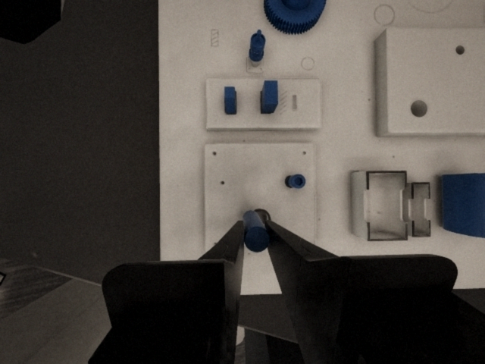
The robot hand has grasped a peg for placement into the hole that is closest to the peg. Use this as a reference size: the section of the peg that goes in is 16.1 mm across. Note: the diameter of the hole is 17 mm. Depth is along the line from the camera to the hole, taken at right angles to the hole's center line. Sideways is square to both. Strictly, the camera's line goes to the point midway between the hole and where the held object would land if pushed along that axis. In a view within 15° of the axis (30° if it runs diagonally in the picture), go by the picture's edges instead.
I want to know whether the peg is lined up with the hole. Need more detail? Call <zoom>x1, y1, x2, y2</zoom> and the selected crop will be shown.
<zoom>190, 160, 290, 260</zoom>
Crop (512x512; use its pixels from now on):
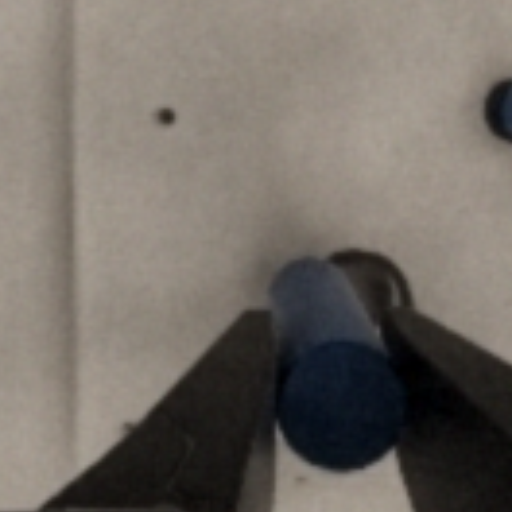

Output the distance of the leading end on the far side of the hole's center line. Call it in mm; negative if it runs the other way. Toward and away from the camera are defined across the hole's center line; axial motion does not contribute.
-7

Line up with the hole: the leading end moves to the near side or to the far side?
Far side
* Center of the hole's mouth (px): (357, 306)
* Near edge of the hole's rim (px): (339, 266)
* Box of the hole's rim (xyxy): [314, 262, 401, 350]
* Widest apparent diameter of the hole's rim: 88 px
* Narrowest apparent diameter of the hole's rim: 87 px
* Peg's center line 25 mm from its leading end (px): (322, 340)

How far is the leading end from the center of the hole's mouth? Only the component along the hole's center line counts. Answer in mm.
Hard to tell at this size: probably 0 to 10 mm. A closer look would settle it.
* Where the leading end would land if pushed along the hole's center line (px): (307, 292)
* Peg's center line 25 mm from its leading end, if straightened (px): (322, 339)
